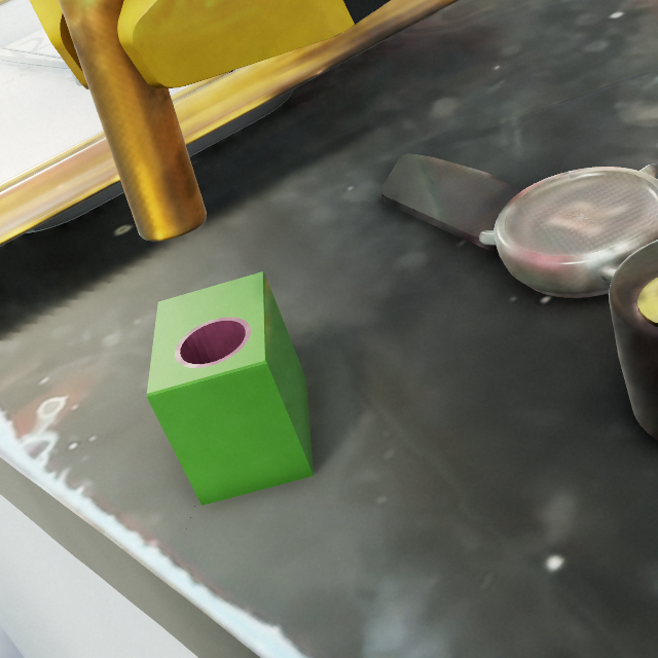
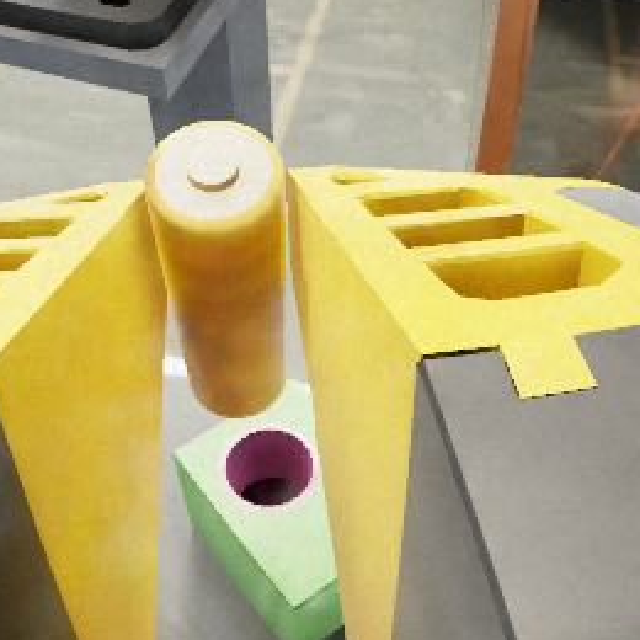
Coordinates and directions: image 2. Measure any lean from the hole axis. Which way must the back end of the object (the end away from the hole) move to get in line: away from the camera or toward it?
Away from the camera
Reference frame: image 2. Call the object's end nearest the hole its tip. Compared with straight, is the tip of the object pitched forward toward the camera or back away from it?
The tip is pitched back away from the camera.
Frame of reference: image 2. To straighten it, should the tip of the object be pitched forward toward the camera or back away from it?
The tip should be pitched forward toward the camera.
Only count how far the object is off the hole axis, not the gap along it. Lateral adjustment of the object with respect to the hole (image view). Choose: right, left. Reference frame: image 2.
Right
